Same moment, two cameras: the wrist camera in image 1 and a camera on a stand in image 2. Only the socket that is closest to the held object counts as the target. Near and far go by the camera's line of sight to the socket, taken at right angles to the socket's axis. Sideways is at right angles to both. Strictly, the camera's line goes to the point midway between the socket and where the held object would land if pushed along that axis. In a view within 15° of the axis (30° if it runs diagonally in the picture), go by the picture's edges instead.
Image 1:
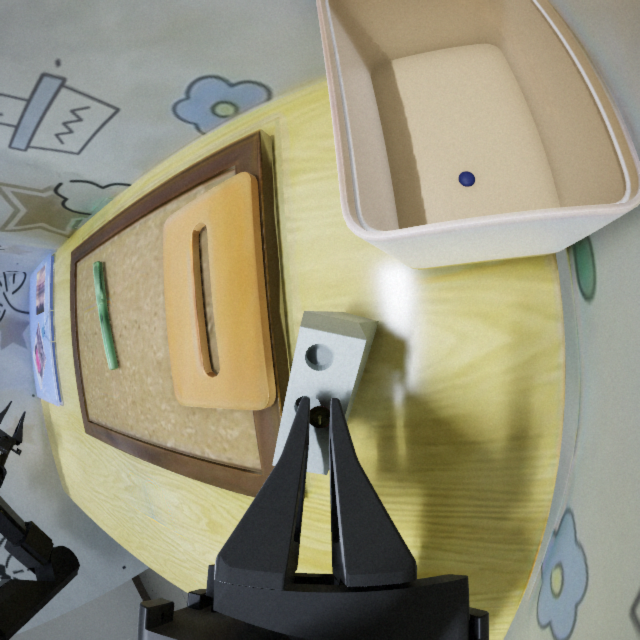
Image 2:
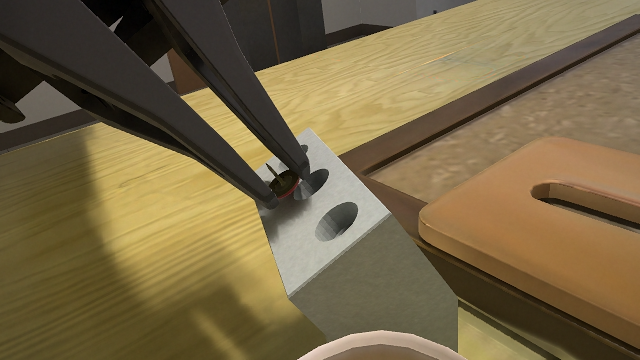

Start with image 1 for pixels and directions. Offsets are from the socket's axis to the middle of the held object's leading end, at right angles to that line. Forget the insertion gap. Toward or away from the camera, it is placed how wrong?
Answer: Too far away from the camera
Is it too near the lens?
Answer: No
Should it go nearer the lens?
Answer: Yes
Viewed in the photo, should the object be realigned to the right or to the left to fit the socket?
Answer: Left
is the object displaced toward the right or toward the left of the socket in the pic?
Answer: toward the right
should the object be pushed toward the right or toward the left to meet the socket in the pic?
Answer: toward the left
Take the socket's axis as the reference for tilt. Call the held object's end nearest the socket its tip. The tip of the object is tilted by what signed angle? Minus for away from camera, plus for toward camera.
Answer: -8°
